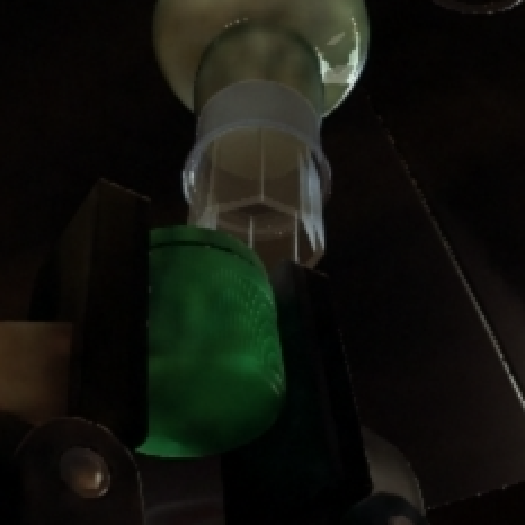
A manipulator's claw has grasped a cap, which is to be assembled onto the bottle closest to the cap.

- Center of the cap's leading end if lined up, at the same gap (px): (253, 284)
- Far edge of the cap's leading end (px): (178, 344)
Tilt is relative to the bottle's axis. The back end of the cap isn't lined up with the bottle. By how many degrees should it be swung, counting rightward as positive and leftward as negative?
-8°
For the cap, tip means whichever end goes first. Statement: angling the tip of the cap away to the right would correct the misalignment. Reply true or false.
true
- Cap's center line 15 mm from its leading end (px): (184, 373)
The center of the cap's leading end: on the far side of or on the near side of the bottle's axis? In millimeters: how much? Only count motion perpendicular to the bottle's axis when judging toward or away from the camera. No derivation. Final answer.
2 mm to the far side
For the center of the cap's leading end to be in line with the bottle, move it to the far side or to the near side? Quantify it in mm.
2 mm to the near side
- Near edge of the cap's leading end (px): (182, 224)
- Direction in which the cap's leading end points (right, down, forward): [-0.06, -0.59, 0.81]
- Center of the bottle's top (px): (254, 248)
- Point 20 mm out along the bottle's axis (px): (250, 355)
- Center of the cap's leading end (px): (180, 289)
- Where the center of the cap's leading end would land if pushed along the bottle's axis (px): (185, 253)
